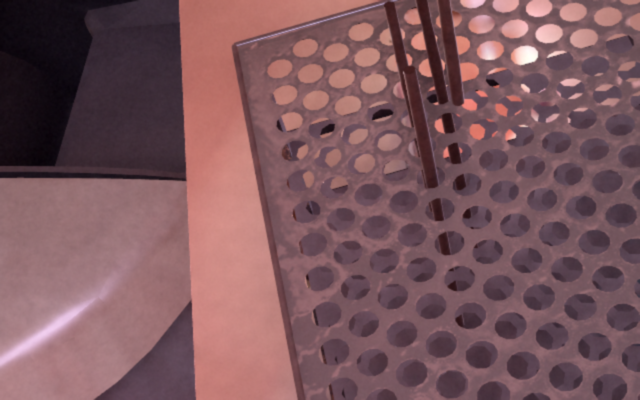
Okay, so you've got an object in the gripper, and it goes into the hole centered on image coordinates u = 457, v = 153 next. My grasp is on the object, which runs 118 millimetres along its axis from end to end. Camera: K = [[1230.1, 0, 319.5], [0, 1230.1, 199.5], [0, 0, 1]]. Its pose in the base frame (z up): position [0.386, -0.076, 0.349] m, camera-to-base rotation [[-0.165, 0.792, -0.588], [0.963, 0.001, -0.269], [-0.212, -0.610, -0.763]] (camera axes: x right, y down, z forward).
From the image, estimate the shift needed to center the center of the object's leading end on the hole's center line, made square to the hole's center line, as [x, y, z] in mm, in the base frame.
[-2.5, -3.6, 0.0]
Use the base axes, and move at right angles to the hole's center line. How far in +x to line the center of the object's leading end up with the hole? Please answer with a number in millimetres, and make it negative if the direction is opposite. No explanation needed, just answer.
-2.5
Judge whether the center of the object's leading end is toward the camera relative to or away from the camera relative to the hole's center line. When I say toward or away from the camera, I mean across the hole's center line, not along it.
Toward
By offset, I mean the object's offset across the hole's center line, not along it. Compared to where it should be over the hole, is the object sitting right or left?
right
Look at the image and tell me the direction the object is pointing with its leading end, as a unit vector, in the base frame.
[0.07, -0.02, -1.00]
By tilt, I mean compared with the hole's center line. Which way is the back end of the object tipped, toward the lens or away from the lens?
Away from the lens
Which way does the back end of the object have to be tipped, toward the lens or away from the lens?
Toward the lens
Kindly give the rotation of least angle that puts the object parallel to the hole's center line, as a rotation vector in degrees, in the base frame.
[1, 4, 0]
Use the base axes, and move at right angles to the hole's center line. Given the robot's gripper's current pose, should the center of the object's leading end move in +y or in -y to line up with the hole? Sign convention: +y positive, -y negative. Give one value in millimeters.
-3.6
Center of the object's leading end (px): (458, 101)
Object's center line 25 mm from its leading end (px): (448, 29)
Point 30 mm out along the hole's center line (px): (443, 80)
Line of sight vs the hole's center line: 41°
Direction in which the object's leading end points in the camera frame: [0.18, 0.66, 0.72]
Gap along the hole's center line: 24.3 mm
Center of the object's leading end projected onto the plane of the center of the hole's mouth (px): (469, 159)
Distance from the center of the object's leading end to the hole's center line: 4.3 mm
